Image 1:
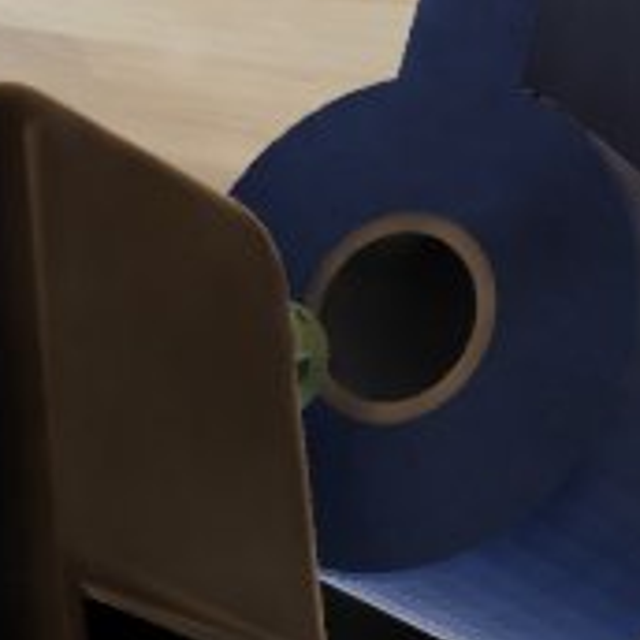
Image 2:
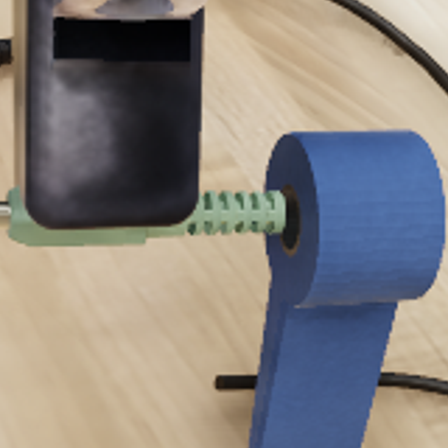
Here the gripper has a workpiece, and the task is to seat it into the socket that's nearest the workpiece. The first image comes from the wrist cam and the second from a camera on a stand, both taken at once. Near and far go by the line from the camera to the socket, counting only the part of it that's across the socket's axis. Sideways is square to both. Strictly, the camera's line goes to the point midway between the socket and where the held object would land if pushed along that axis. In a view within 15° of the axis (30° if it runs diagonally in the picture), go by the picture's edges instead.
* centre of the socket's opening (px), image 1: (395, 316)
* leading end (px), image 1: (276, 362)
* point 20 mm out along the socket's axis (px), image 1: (174, 171)
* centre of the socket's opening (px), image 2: (289, 220)
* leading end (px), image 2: (278, 212)
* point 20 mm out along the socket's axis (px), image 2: (150, 225)
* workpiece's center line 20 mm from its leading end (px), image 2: (135, 213)
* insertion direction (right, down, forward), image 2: [0.96, -0.05, 0.26]
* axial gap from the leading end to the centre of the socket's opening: 0.003 m
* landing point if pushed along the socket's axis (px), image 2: (300, 211)
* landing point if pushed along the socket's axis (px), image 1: (309, 382)
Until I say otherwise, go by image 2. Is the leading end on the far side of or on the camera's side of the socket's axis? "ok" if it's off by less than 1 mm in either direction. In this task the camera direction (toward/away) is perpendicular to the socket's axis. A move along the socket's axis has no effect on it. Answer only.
camera's side
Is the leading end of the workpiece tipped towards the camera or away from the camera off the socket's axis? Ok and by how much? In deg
2 degrees away
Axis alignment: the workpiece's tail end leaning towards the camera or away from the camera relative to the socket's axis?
towards
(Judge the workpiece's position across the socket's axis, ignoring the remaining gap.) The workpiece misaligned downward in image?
No
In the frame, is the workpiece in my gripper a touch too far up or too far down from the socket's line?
up
